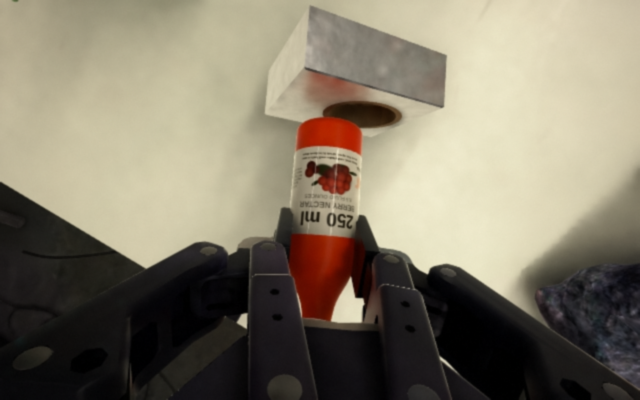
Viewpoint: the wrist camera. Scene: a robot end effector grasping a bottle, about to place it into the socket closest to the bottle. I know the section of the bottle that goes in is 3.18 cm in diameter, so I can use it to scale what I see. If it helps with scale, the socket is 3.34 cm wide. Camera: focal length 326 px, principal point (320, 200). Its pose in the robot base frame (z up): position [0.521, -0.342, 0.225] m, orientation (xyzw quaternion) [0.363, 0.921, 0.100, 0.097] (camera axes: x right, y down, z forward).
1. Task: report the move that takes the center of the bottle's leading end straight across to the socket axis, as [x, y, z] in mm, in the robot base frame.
[-9.1, 11.9, -4.3]
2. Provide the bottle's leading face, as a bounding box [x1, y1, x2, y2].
[299, 114, 361, 139]
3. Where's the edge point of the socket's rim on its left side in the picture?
(328, 114)
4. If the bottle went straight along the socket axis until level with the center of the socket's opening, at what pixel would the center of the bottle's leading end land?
(331, 111)
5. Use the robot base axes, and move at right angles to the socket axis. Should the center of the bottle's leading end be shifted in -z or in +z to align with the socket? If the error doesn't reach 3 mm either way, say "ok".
-z
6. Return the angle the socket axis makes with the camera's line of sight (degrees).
71°
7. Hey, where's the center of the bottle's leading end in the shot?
(330, 128)
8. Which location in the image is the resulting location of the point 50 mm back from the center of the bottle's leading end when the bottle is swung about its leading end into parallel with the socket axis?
(321, 230)
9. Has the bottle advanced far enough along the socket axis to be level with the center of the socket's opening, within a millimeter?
no
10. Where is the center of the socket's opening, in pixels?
(361, 116)
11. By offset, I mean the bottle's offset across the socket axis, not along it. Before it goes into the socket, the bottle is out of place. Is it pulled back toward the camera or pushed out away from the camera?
Pulled back
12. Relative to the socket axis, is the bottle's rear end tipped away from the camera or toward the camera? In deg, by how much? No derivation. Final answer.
toward, 5°
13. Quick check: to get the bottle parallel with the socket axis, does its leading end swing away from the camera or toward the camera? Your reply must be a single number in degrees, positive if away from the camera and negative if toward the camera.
-5
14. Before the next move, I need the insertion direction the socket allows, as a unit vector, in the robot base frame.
[-0.68, -0.65, -0.34]
